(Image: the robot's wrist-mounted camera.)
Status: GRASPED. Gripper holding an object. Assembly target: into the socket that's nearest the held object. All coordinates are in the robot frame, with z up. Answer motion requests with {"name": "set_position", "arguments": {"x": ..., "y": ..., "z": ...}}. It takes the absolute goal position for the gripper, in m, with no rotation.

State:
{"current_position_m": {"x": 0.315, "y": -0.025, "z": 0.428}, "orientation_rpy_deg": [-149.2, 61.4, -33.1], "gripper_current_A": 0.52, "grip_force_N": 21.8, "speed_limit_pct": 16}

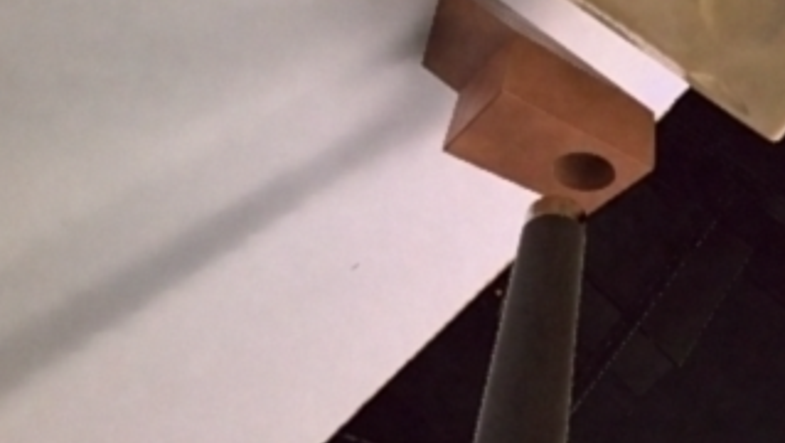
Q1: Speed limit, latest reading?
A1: 16%
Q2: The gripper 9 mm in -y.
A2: {"name": "set_position", "arguments": {"x": 0.315, "y": -0.034, "z": 0.428}}
